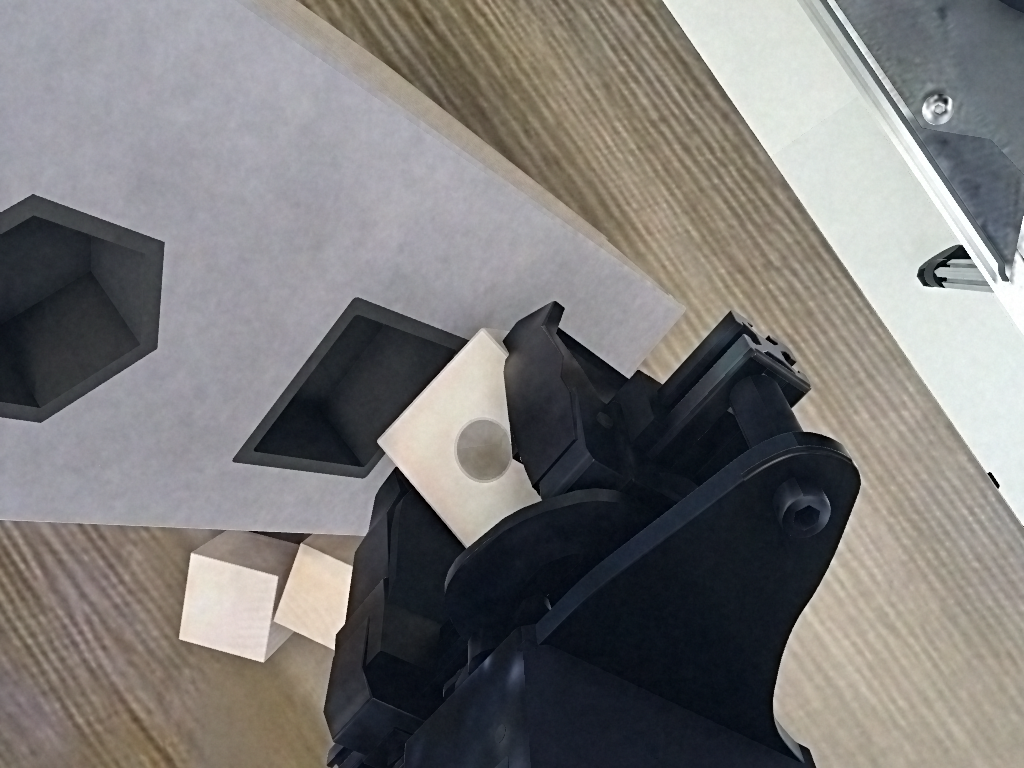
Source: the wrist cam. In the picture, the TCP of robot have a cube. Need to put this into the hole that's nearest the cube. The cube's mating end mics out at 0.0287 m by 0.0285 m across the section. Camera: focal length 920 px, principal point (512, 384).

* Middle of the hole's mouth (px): (360, 398)
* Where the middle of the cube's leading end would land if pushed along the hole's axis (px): (428, 344)
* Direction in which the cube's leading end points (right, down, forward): [-0.64, -0.71, 0.29]
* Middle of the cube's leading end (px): (463, 383)
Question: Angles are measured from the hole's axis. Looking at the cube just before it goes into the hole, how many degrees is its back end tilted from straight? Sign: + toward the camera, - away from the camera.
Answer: -12°
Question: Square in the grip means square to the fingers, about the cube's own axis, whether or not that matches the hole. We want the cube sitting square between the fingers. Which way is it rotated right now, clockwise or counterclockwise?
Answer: Right now it's rotated clockwise, by 8°.
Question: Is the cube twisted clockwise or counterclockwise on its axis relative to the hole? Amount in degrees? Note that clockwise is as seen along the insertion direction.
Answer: Counterclockwise, 3 degrees
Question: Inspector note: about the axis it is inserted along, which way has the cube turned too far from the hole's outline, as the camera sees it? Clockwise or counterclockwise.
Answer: counterclockwise
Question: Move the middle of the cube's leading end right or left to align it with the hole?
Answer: Left
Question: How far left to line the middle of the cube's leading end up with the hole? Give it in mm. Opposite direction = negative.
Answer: 16.0
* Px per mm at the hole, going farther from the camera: 3.0
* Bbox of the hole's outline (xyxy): [252, 313, 457, 467]
